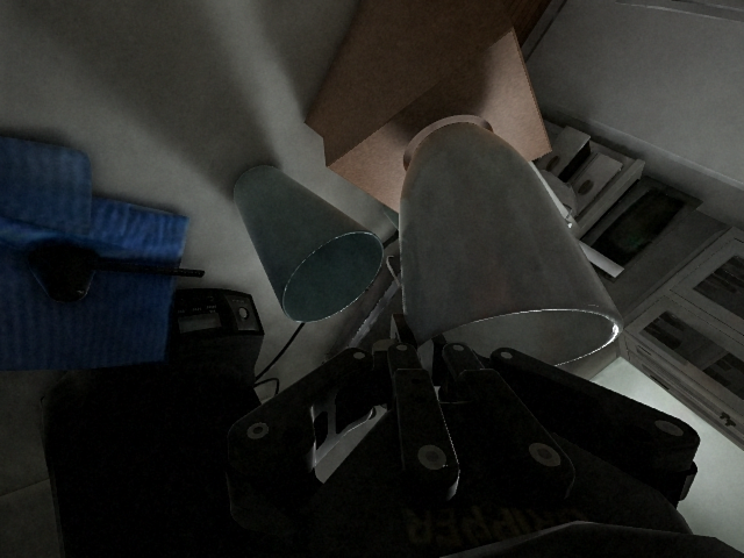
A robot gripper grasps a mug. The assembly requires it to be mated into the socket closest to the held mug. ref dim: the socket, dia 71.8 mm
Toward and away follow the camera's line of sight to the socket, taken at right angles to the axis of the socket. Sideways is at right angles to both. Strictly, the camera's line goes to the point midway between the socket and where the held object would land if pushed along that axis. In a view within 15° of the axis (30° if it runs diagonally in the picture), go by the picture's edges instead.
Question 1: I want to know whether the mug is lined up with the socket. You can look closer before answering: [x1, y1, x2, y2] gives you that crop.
[300, 20, 680, 400]
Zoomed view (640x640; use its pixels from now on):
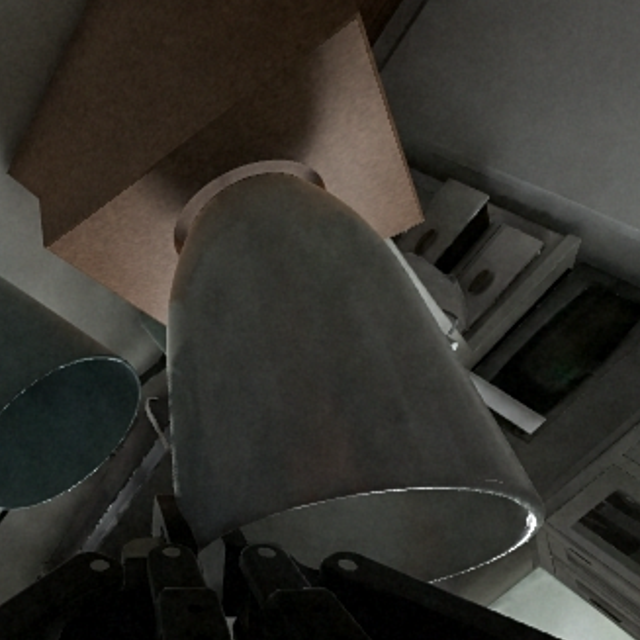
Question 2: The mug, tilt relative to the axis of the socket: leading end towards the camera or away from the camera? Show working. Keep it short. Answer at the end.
If it were straight, the mug would be seen about 53° from end-on
It's seen about 40° from end-on
Its rear end leans 53 - 40 = 13° towards the camera, so its leading end points away from the camera
So: away
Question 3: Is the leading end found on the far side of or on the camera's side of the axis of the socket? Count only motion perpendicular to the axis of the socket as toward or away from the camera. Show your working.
Leading end at [255, 238], socket at [248, 224]
Gap along the axis ≈ 17.5 mm
Pushed straight in, it lands at [247, 208]
Its miss has a component of 15.7 px towards the camera
Scale that way ≈ 1.44 px/mm
Offset = 15.7 / 1.44 = 10.9 mm
So: camera's side
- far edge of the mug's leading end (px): [268, 287]
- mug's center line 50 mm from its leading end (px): [278, 319]
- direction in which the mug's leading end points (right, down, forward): [-0.04, -0.84, 0.53]
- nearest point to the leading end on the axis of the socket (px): [256, 254]
